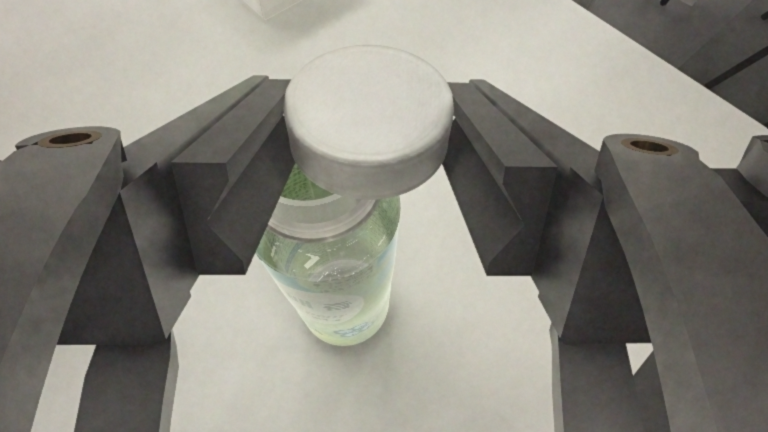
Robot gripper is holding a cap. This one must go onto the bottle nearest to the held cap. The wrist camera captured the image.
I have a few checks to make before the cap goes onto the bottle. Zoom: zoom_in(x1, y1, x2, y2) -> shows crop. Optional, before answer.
zoom_in(140, 0, 510, 370)
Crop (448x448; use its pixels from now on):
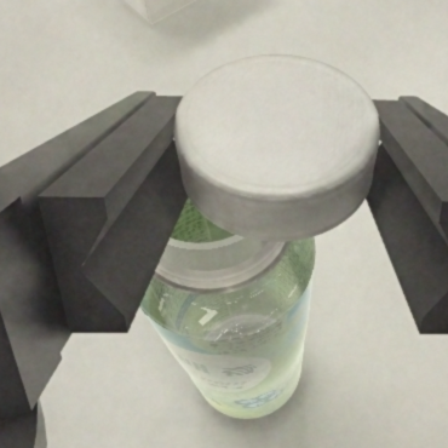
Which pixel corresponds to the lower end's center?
[277, 163]
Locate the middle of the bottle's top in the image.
[203, 181]
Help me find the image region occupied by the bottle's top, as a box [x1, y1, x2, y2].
[125, 120, 280, 249]
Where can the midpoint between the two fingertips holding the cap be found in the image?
[278, 139]
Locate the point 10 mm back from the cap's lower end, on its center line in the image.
[277, 127]
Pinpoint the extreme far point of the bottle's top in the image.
[198, 120]
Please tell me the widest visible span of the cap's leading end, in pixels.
192 px
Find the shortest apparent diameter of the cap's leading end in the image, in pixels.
143 px
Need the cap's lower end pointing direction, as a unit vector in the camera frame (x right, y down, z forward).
[-0.03, 0.52, 0.85]
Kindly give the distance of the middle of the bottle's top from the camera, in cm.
11.7 cm
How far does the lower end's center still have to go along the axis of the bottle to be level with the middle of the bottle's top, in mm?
7.6 mm
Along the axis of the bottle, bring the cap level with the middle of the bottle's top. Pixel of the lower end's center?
[277, 183]
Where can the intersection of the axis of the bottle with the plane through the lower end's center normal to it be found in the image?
[198, 160]
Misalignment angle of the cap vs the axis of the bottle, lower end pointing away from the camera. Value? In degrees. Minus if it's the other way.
-6
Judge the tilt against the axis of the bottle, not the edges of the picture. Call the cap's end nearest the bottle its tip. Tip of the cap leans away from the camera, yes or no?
No
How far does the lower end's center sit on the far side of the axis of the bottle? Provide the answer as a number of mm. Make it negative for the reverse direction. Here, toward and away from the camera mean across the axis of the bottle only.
-2.8
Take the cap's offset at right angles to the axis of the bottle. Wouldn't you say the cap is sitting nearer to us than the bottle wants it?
Yes
